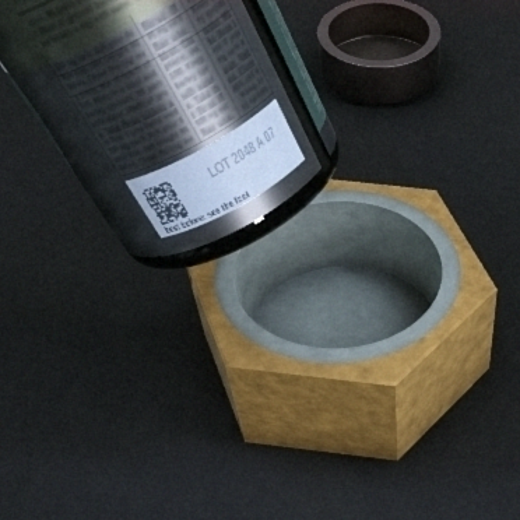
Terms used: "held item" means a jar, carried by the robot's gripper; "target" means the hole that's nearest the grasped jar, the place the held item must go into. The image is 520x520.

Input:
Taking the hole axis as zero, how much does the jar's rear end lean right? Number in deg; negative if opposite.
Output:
-19
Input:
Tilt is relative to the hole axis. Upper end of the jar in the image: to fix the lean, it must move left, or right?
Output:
right
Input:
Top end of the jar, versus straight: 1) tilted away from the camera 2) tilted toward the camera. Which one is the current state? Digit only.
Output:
1
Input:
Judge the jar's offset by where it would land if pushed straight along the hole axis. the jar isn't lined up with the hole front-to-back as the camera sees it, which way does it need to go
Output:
back, away from the camera
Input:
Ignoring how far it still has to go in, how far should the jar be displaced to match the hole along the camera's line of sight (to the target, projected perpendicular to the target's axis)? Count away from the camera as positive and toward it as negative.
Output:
+21 mm
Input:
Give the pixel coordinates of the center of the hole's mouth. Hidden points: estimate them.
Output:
(338,270)
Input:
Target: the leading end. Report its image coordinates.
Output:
(239,207)
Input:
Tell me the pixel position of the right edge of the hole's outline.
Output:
(440,259)
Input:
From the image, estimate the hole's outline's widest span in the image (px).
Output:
209
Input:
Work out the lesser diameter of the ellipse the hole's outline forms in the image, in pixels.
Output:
146
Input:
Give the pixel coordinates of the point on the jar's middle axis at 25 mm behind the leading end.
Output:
(189,118)
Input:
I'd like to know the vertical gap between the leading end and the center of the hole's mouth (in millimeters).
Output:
45
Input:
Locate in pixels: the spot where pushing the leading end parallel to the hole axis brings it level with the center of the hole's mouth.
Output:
(263,327)
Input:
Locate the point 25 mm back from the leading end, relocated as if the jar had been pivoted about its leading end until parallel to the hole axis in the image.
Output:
(222,123)
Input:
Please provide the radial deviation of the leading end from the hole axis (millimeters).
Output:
34
